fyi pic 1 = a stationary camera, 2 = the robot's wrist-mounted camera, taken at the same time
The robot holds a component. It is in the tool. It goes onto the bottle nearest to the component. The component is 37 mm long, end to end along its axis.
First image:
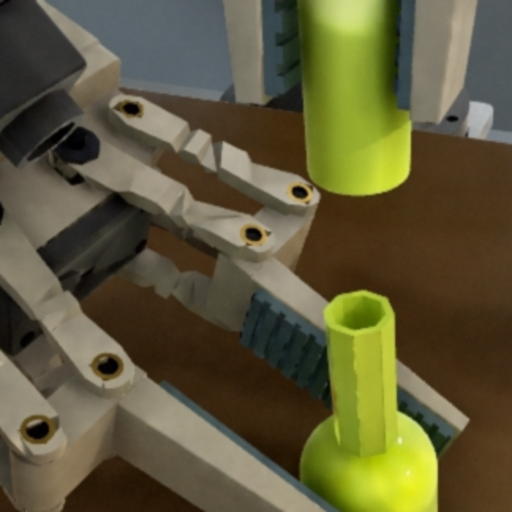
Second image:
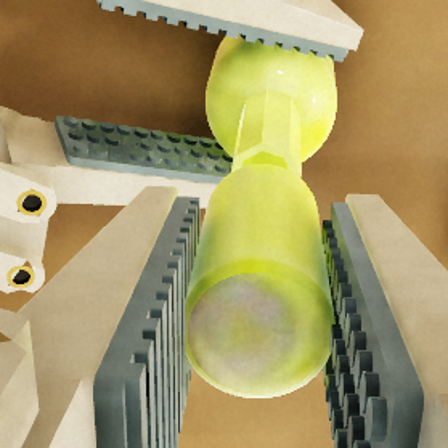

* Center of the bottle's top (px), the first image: (358, 312)
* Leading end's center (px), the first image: (358, 173)
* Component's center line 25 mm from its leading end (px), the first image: (356, 15)
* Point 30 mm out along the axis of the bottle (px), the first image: (350, 163)
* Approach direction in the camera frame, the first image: [0.04, 0.73, 0.69]
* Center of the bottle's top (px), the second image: (265, 178)
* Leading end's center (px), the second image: (262, 217)
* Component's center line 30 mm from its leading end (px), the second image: (258, 308)
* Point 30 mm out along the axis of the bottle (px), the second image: (260, 254)
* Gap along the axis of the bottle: 25.9 mm
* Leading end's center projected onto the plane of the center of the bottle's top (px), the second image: (266, 155)
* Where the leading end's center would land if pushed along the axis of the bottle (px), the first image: (364, 298)
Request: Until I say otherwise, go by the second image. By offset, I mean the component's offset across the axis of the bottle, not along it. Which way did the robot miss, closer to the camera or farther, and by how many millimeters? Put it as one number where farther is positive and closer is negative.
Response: -4.1 mm
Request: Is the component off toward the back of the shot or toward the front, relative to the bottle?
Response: Toward the front
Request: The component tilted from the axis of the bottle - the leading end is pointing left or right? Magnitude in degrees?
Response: Left, 0.5°
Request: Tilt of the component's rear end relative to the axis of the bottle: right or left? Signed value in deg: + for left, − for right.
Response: -0.5
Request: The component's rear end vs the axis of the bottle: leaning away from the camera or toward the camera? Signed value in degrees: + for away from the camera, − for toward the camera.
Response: -4.1
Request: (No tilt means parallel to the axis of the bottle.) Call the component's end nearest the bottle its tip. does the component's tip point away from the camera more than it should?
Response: yes
